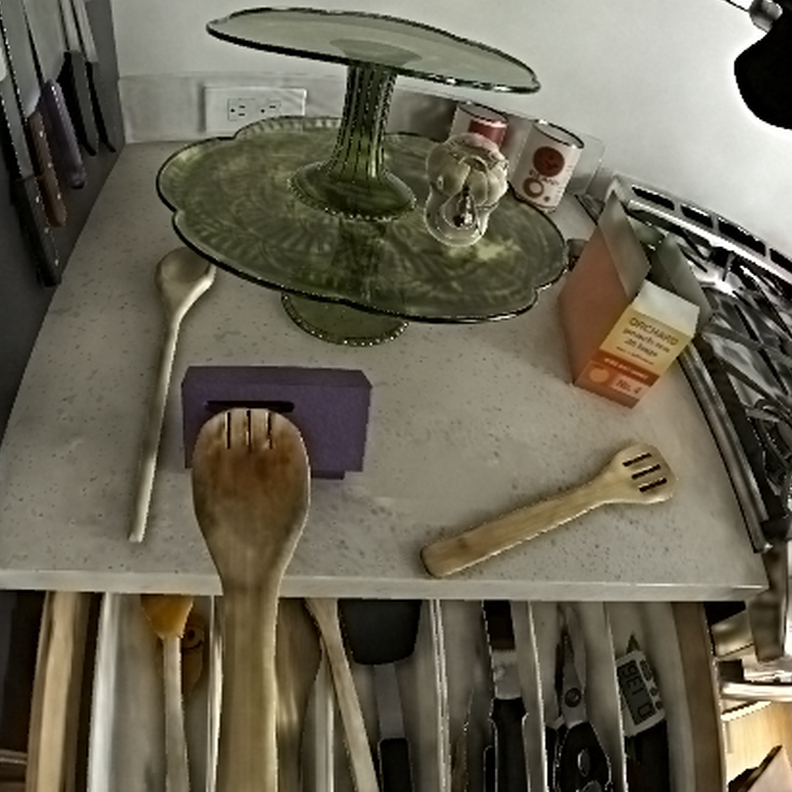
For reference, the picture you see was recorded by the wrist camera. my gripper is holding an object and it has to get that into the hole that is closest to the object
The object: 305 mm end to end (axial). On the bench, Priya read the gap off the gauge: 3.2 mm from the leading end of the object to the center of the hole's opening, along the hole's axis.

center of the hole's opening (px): (248,407)
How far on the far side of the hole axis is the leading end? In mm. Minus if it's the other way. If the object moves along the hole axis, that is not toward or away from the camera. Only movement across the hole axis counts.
0
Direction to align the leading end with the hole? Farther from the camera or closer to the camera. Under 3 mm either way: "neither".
neither
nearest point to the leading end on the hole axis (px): (248,410)
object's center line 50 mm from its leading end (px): (247,481)
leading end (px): (248,409)
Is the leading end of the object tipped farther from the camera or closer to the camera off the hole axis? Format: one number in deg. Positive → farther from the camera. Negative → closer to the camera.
-22
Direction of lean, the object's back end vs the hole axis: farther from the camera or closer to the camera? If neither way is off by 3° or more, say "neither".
farther
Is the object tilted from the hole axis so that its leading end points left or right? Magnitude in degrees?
left, 1°
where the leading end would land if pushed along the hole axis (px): (248,407)
